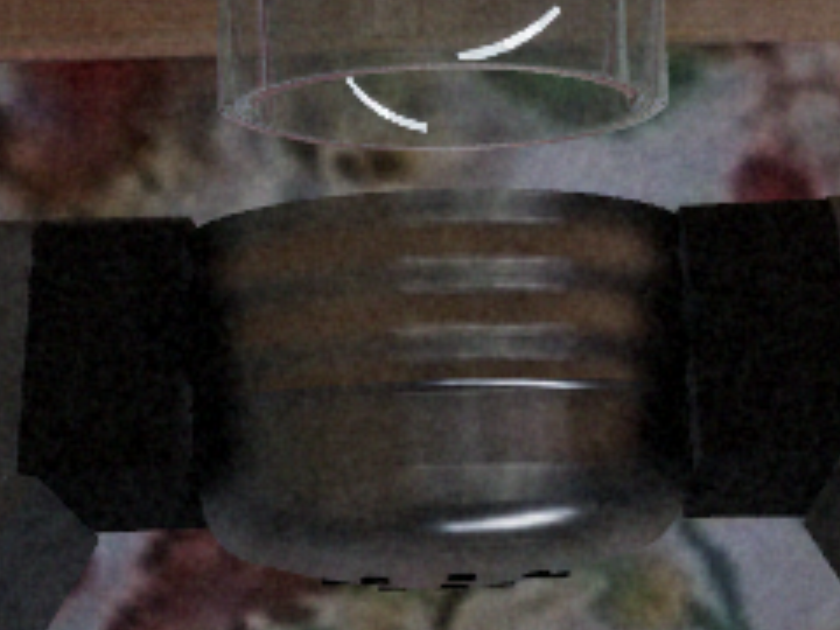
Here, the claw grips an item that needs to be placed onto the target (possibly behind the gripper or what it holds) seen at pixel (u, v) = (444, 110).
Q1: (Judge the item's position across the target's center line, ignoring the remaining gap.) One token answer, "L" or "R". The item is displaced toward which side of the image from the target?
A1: L
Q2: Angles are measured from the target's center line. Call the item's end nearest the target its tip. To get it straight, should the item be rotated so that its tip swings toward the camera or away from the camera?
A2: Toward the camera
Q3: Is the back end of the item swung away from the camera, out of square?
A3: No
